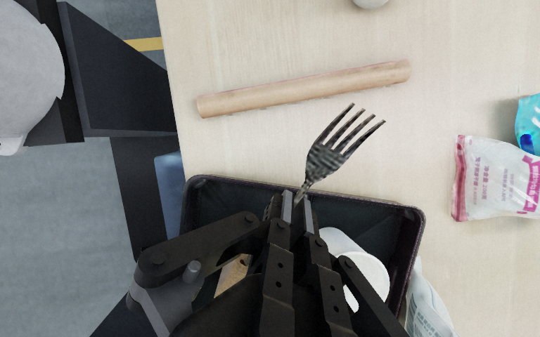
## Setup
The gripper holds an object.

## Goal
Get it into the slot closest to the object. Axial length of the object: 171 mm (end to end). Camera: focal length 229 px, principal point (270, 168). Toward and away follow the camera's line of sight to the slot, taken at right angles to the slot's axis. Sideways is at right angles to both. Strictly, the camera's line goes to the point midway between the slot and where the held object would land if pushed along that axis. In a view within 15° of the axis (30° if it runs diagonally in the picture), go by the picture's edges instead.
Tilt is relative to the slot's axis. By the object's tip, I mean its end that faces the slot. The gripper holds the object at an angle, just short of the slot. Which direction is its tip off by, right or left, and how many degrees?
Left, 2 degrees

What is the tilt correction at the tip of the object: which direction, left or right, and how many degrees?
Right, 2°

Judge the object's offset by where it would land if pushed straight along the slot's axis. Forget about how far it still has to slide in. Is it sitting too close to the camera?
Yes

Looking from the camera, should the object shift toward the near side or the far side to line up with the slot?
Far side

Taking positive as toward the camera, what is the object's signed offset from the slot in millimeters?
+1.9 mm

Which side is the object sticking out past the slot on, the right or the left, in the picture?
right

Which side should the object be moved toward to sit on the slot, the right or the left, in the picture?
left

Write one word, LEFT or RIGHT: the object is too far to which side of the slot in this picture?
RIGHT
